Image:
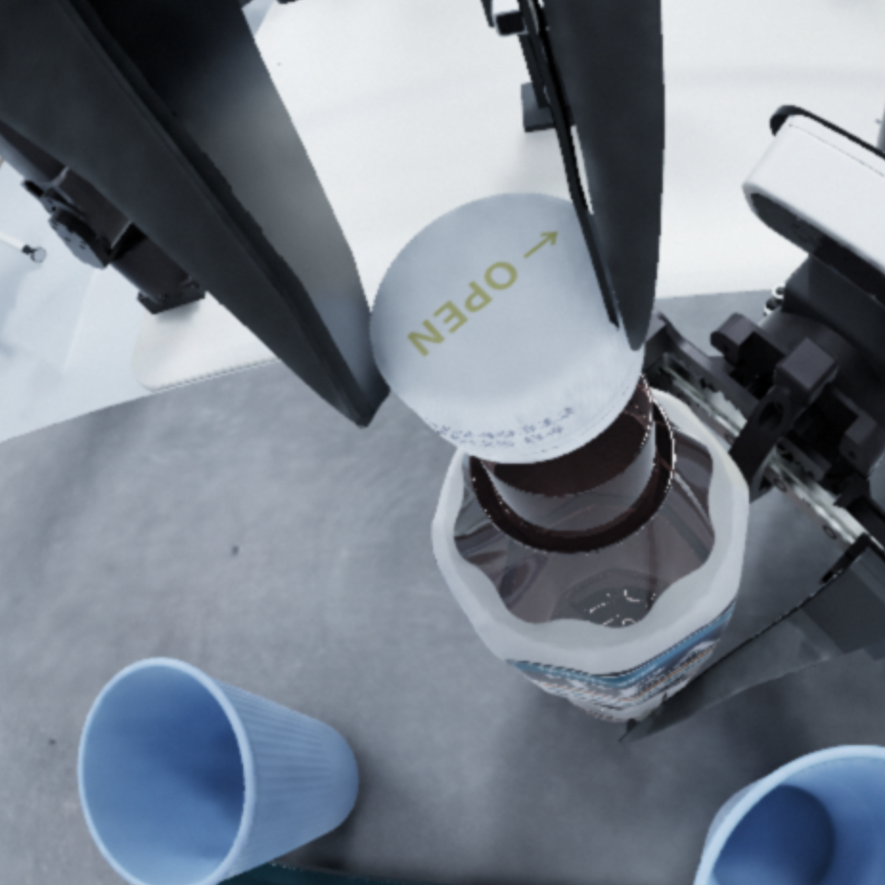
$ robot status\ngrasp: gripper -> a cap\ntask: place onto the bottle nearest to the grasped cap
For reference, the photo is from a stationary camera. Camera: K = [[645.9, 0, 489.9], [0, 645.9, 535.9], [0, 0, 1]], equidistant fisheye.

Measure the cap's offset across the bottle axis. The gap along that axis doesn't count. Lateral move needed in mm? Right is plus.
1.8 mm
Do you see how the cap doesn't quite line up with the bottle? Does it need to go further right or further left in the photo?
It needs to go further right.
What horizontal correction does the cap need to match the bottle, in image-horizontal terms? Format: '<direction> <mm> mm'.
right 1.8 mm
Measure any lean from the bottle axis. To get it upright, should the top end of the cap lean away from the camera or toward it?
away
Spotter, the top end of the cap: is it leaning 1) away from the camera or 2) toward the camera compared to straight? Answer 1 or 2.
2
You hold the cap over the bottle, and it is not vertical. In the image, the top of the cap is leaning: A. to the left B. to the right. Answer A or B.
A
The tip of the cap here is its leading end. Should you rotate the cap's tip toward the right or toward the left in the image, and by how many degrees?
Toward the left, 7°
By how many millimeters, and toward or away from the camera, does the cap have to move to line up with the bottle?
6.1 mm toward the camera.
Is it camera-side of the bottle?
No.
